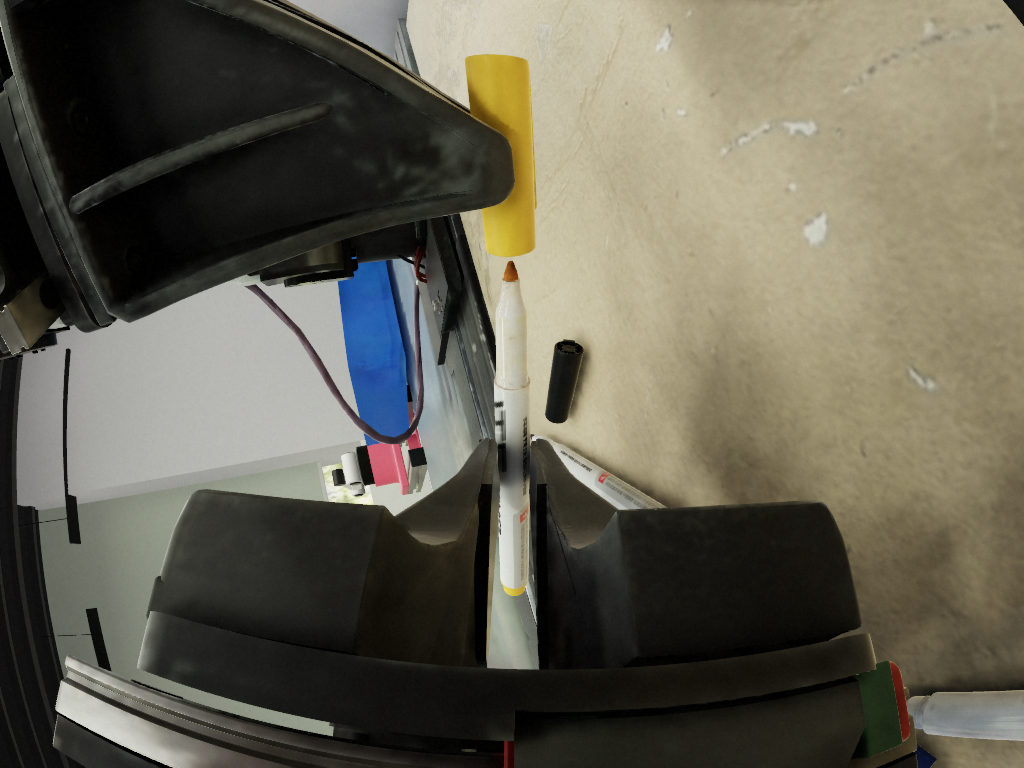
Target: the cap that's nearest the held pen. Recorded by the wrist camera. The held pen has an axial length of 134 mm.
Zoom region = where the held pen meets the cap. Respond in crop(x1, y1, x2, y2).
crop(420, 190, 630, 400)
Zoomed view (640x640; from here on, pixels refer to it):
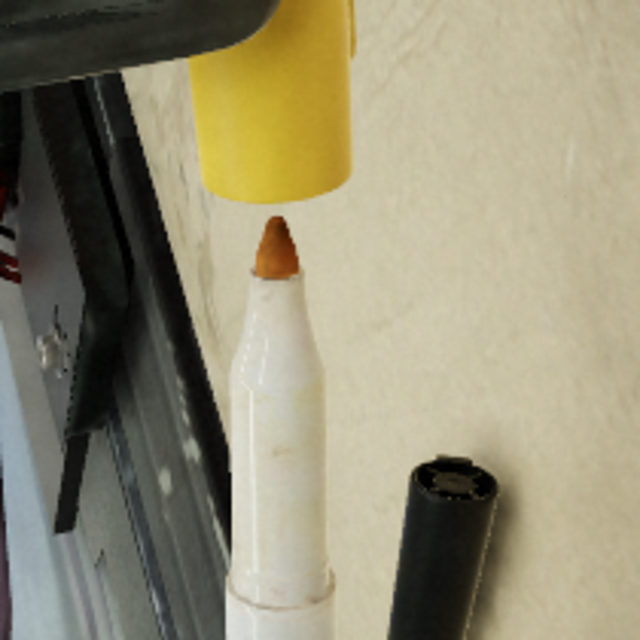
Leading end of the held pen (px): (276, 216)
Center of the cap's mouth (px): (277, 173)
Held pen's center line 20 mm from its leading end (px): (279, 442)
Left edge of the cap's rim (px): (211, 179)
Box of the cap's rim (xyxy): [213, 149, 343, 200]
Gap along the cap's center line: 6.9 mm
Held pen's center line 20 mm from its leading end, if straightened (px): (294, 431)
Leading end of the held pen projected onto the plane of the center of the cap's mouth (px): (270, 134)
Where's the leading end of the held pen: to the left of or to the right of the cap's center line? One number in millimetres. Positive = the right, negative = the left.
-0.3
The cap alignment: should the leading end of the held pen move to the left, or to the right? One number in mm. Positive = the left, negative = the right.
-0.3
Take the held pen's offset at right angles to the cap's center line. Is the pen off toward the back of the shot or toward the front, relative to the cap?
Toward the back
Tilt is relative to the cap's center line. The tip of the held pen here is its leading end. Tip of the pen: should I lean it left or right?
Left.
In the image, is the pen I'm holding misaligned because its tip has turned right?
Yes
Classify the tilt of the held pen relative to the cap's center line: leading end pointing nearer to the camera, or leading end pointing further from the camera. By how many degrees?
5 deg further
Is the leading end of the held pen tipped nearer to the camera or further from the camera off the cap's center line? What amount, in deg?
5 deg further
